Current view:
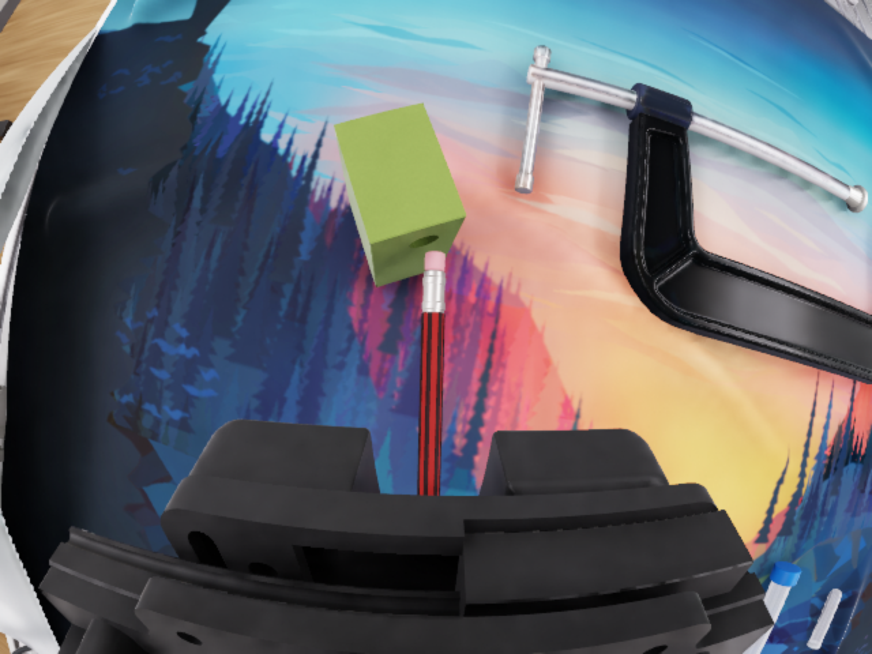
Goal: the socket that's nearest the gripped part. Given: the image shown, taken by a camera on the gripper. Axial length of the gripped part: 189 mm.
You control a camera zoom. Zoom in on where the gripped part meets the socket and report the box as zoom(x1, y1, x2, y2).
zoom(360, 210, 500, 350)
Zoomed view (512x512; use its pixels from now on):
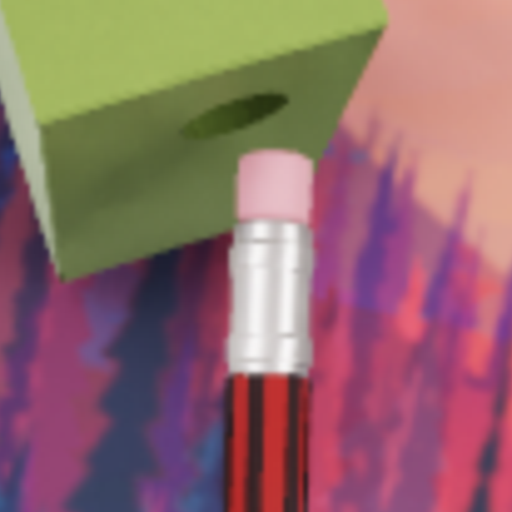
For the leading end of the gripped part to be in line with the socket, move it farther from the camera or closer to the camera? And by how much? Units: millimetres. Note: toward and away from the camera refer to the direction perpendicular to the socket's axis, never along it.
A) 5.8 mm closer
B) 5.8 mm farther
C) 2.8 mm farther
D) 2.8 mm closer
B
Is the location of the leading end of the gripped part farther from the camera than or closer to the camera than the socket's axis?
Closer
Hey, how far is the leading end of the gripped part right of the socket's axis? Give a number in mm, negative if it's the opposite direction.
+2.5
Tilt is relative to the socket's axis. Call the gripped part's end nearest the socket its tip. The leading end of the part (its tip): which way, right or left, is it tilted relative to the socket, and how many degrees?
Right, 20.0°
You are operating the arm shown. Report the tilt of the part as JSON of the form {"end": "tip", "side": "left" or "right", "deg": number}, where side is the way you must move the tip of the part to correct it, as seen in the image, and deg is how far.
{"end": "tip", "side": "left", "deg": 20.0}
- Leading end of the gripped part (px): (274, 157)
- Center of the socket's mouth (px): (234, 116)
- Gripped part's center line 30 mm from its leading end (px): (266, 460)
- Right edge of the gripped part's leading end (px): (311, 157)
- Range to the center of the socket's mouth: 16.7 cm
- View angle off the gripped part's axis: 76.5 degrees
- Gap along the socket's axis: 6.9 mm
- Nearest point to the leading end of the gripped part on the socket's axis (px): (255, 177)
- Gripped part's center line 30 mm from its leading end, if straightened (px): (373, 444)
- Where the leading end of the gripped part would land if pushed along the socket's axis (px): (253, 94)
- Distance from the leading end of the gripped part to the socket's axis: 6.3 mm
